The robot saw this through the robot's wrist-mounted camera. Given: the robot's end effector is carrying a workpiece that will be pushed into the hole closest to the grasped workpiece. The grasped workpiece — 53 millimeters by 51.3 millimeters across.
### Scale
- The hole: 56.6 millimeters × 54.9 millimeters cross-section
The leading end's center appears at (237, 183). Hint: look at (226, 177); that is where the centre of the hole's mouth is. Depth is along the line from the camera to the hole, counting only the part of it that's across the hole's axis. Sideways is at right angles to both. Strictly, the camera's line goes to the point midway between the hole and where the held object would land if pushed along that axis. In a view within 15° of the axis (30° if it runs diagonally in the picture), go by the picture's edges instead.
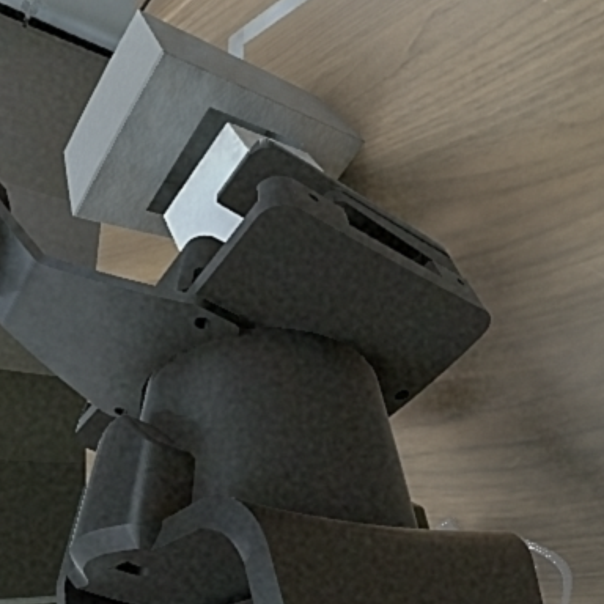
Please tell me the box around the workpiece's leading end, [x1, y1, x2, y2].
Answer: [162, 120, 307, 232]

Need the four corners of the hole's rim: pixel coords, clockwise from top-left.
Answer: (209, 106), (303, 144), (240, 232), (145, 210)

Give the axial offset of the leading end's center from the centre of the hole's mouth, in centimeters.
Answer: 0.20 cm

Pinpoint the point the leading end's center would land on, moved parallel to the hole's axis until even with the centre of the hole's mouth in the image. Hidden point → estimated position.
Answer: (235, 180)

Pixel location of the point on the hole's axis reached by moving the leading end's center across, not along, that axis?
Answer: (228, 179)

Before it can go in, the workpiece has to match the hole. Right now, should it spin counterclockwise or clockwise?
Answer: counterclockwise

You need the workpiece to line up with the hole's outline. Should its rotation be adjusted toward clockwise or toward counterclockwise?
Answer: It should be adjusted toward counterclockwise.

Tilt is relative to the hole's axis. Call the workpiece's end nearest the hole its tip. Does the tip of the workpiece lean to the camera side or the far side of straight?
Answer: It leans to the camera side, by 4°.

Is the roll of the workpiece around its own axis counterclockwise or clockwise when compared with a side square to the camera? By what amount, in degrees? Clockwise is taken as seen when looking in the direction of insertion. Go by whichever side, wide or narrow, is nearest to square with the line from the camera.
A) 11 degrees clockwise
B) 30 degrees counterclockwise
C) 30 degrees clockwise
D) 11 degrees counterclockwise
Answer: B

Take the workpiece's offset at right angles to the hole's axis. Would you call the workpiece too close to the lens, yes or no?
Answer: No

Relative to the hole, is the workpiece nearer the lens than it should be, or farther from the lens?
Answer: Farther

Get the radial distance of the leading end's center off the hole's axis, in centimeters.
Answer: 0.55 cm
